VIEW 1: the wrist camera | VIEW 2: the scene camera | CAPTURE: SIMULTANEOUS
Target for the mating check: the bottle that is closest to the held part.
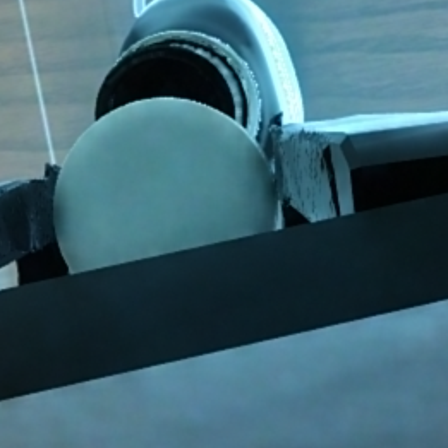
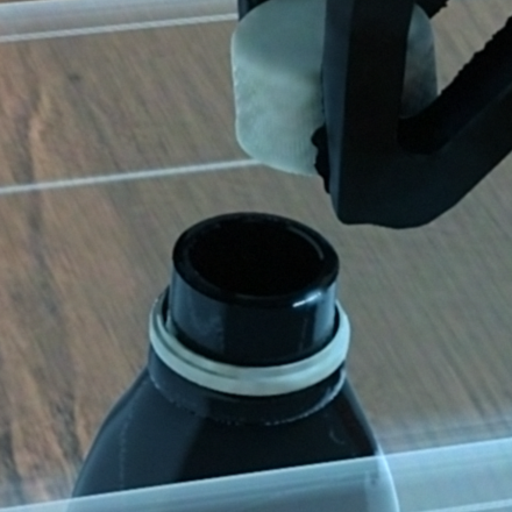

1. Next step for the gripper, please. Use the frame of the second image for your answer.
Swing the held part's tail end 9.5° to the right and 3.5° toward the viewer, pivoting on its leading end. Shift the held part 9.9 mm to the left and 8.0 mm toward the viewer. Then slide it straight on.
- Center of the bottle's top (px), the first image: (163, 116)
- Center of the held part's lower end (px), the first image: (176, 203)
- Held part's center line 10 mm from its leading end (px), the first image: (168, 207)
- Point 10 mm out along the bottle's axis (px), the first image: (149, 121)
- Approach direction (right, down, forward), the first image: [0.12, -0.09, 0.99]
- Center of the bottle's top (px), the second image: (256, 256)
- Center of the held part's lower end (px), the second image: (339, 125)
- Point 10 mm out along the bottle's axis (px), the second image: (262, 199)
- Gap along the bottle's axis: 18.7 mm
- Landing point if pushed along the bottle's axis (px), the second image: (327, 232)
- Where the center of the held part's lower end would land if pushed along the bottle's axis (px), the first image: (199, 182)

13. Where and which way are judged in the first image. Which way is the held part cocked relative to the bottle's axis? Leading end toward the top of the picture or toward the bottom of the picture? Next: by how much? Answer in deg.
Down, 8.7°

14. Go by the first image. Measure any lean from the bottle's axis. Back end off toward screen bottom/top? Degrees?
Toward screen top, 8.7°
